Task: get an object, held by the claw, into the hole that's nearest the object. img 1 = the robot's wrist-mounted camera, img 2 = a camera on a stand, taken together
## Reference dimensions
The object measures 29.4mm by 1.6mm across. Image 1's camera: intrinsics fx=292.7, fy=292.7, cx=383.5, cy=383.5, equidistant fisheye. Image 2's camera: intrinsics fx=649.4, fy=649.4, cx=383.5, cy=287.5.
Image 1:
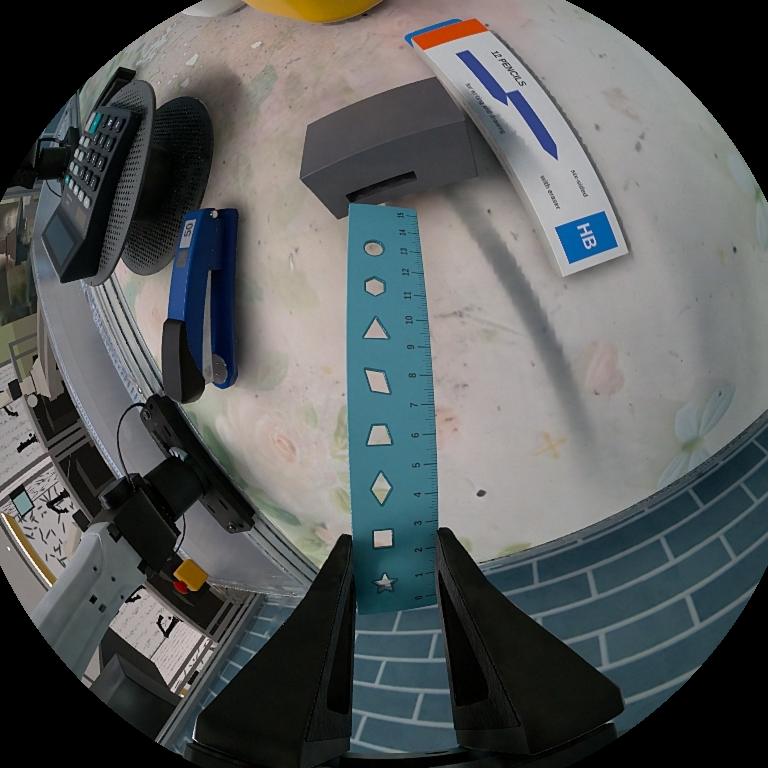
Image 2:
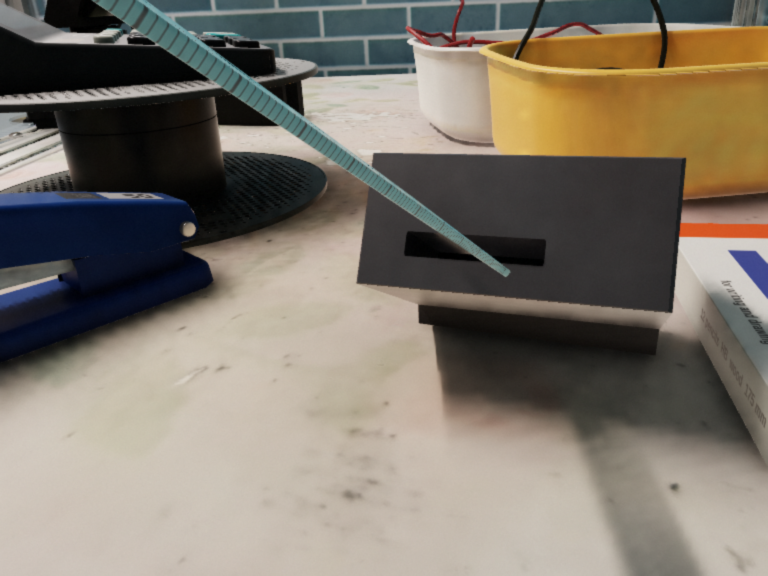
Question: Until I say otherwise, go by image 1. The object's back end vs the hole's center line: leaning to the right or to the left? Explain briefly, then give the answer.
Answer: Leading end at (383, 206)
50 mm back along its center line: (387, 307)
If it were straight, that would be at (396, 305)
The difference has a component of 8.7 px to the left
At about 2.81 px/mm, that's 8.7 / 2.81 = 3.1 mm
Its back end leans asin(3.1 / 50) = 4° that way, so its leading end points to the right
Answer: Left

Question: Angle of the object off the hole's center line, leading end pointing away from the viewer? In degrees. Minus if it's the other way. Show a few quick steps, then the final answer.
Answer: Leading end at (383, 206)
50 mm back along its center line: (387, 307)
If it were straight, that would be at (396, 305)
The difference has a component of 0.6 px away from the viewer
At about 1.21 px/mm, that's 0.6 / 1.21 = 0.5 mm
Its back end leans asin(0.5 / 50) = 1° that way, so its leading end points toward the viewer
Answer: -1

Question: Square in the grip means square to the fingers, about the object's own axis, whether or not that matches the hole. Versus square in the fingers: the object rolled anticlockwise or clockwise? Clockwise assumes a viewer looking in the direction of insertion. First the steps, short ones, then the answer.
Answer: Across its leading end, its midline runs from (349, 204) to (415, 210)
Square in the fingers, that would run from (349, 208) to (416, 206)
So it's rolled about 10° clockwise
Answer: Clockwise

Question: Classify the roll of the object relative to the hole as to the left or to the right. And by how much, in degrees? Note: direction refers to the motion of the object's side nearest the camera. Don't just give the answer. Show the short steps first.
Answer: Across its leading end, its midline runs from (349, 204) to (415, 210)
Matched to the hole, that would run from (352, 216) to (415, 197)
So it's rolled about 32° to the right
Answer: Right, 32 degrees
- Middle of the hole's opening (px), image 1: (380, 186)
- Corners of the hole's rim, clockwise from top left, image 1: (344, 195), (413, 170), (417, 179), (350, 203)
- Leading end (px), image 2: (457, 235)
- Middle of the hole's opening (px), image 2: (472, 247)
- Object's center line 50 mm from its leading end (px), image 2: (358, 165)
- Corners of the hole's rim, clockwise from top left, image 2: (406, 231), (546, 239), (543, 266), (403, 255)
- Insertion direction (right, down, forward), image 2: [0.34, 0.12, 0.93]
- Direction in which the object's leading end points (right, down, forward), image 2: [0.40, 0.14, 0.91]
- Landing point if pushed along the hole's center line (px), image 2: (471, 247)
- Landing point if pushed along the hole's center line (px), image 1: (380, 186)

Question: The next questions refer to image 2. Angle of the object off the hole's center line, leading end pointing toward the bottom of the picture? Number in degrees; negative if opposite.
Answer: +1
